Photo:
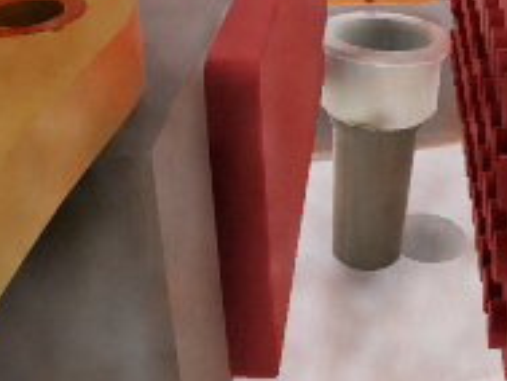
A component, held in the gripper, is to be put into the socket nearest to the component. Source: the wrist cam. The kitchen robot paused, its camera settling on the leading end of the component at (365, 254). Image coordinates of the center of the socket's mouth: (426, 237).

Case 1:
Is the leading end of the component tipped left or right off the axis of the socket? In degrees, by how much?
Right, 2°

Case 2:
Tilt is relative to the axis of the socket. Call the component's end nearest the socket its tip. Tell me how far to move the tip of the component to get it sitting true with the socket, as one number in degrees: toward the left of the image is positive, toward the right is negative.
2°

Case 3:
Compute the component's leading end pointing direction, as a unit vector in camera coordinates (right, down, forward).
[-0.08, 0.89, 0.45]

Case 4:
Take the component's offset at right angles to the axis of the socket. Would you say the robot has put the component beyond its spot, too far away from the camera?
No

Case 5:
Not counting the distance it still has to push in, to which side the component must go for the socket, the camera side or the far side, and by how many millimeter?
To the far side, 6.6 mm.

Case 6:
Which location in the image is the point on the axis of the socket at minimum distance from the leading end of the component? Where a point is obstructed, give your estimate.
(427, 230)

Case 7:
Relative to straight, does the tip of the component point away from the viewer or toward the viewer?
toward

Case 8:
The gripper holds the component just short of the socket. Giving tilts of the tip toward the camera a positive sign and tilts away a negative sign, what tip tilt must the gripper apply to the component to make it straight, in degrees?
-7°

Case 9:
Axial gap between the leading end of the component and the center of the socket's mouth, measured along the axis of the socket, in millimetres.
1.1 mm

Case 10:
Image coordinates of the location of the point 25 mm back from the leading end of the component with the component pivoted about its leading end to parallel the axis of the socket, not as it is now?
(387, 66)

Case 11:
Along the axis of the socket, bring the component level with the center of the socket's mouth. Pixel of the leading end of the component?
(364, 262)
